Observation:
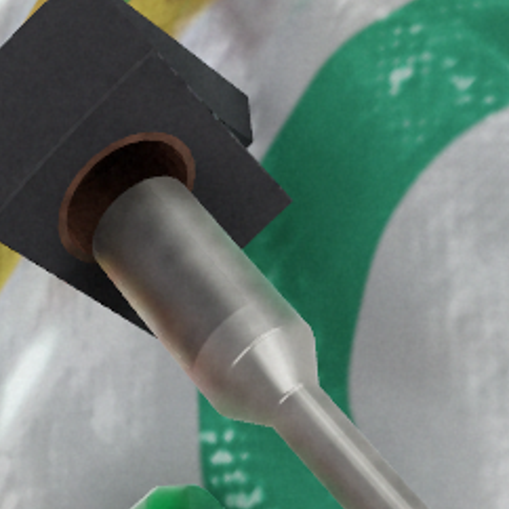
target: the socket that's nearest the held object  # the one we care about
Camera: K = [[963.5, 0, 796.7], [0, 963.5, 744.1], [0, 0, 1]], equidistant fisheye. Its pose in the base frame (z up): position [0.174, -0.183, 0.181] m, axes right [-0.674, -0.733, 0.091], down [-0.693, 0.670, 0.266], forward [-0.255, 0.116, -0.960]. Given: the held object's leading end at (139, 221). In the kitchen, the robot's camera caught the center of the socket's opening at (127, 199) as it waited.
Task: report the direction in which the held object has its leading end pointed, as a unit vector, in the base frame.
[1.00, -0.01, -0.10]

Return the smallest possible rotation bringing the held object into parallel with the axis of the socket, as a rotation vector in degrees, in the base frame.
[0, 6, 0]

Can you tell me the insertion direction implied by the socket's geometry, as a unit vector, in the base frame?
[0.98, 0.00, -0.21]

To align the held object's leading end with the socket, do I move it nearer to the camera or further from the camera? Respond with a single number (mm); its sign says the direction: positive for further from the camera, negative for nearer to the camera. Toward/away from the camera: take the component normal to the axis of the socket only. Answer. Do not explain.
-2.7

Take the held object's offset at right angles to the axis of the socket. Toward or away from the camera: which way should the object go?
Toward the camera

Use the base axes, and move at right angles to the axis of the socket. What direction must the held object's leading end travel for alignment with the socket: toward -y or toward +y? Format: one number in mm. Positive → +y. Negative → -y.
-1.3

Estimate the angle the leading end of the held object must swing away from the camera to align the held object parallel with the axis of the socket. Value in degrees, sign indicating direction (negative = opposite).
6

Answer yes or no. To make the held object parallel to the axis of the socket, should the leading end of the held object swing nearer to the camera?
no
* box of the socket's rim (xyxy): [66, 139, 187, 256]
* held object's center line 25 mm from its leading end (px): (221, 321)
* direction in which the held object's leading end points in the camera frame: [-0.67, -0.72, -0.16]
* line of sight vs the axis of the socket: 42 deg
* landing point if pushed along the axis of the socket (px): (131, 211)
